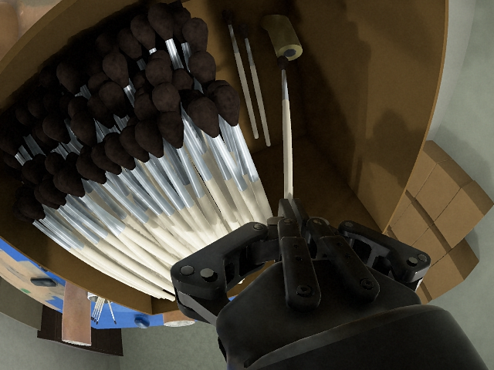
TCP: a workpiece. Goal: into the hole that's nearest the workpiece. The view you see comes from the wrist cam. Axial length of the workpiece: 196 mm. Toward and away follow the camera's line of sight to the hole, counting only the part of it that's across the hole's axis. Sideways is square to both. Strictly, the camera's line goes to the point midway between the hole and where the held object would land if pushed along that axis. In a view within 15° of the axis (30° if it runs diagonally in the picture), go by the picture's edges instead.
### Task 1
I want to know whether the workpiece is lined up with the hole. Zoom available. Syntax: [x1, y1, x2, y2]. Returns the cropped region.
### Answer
[240, 20, 340, 120]
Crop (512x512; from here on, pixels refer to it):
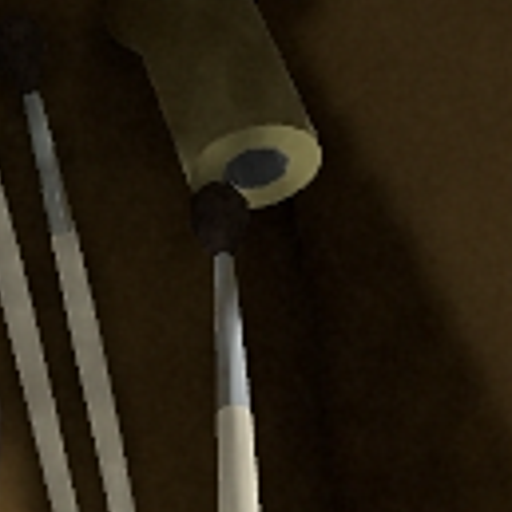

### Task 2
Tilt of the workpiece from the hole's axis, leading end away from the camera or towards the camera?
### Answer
Away

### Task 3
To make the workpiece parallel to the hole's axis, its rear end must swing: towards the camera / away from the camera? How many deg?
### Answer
Away, 10°

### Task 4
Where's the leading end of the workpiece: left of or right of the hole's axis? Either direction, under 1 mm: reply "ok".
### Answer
Left

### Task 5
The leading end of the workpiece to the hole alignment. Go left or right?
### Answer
Right
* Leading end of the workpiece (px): [217, 190]
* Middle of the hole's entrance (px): [256, 168]
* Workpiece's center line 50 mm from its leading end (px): [231, 378]
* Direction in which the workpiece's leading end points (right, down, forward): [0.03, -0.98, 0.19]
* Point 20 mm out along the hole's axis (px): [283, 241]
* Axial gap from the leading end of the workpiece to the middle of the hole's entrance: 4 mm
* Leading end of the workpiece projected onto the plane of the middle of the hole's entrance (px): [213, 178]
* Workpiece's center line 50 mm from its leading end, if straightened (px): [285, 390]
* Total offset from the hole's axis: 9 mm
